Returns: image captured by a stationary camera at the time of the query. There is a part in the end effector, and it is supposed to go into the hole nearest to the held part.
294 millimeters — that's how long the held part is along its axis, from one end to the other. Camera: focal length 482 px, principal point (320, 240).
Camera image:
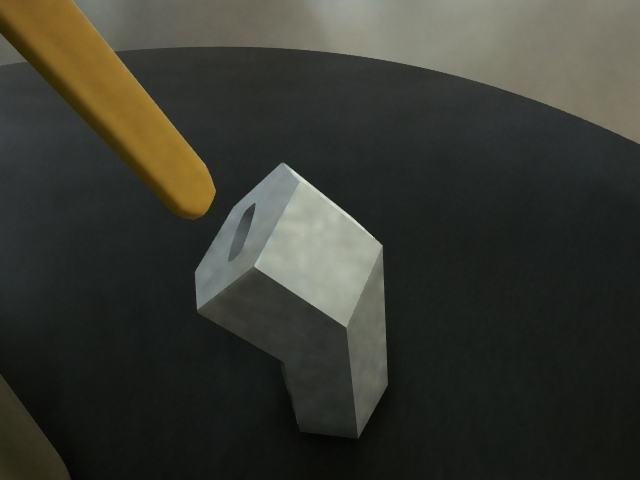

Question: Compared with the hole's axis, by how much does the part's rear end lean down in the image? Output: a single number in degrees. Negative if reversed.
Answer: -12
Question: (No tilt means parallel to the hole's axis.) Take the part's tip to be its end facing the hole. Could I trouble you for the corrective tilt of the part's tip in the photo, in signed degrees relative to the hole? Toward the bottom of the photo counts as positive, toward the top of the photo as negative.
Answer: -12°
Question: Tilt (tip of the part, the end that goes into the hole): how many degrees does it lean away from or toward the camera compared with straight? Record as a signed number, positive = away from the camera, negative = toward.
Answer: 10°
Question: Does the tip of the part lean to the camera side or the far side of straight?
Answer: It leans to the far side, by 10°.
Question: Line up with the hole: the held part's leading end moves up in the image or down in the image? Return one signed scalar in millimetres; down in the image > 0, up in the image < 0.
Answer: +0.3
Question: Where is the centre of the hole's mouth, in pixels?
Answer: (242, 231)
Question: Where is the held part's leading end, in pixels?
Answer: (204, 204)
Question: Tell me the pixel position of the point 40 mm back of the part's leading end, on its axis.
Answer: (87, 76)
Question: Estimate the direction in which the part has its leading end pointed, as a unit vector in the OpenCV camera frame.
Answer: [0.51, 0.66, 0.54]
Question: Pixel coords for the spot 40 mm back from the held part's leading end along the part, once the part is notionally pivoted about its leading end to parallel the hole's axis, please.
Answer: (60, 104)
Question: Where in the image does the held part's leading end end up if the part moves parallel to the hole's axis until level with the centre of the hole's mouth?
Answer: (242, 230)
